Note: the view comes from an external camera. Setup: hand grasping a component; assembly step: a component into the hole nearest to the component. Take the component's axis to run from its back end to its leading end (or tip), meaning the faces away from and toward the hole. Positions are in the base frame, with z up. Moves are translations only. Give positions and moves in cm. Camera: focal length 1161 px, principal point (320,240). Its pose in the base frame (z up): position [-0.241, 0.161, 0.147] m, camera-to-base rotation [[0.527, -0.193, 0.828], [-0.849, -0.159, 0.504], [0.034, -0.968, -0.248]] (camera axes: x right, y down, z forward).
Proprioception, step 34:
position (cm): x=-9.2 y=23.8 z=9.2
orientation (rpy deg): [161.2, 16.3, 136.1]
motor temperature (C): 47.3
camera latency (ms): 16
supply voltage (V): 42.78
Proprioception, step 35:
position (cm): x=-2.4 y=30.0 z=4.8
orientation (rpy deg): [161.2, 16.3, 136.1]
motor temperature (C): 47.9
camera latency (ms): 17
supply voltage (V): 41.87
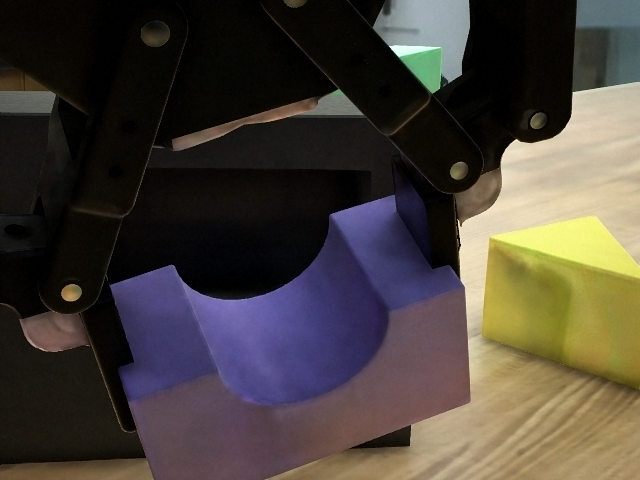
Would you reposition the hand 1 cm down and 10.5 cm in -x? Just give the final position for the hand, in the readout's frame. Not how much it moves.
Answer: x=-12.9 y=30.0 z=3.8
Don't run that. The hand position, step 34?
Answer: x=-9.2 y=23.8 z=9.2
